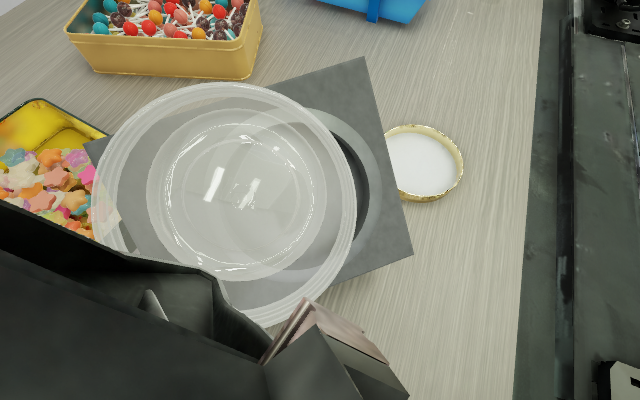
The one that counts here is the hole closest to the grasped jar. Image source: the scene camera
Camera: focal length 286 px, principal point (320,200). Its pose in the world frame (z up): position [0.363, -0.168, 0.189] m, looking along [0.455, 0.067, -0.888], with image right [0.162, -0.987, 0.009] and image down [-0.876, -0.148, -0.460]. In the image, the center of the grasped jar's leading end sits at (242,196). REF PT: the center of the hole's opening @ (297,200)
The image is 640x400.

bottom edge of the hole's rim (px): (298,270)
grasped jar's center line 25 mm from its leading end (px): (240,203)
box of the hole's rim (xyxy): [218, 122, 369, 269]
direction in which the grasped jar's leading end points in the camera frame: [-0.22, -0.14, 0.97]
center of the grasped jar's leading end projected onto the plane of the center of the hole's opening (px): (244,192)
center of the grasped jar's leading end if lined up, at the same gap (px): (299,204)
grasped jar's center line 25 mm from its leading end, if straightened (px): (237,208)
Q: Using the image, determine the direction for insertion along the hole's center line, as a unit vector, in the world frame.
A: [0.59, 0.26, -0.76]
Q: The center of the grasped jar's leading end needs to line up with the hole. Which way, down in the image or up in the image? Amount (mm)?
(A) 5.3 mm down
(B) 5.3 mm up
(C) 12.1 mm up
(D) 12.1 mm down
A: A
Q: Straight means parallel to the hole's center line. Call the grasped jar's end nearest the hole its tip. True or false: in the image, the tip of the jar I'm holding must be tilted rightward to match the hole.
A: True
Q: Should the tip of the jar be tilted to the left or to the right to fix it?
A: The tip should be tilted to the right.
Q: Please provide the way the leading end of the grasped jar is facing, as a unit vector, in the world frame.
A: [0.52, 0.30, -0.80]
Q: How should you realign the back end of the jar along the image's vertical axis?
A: Tilt it down
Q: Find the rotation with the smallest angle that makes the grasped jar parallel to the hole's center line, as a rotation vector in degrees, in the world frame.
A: [-1, -4, -3]
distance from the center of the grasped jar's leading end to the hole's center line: 28.3 mm
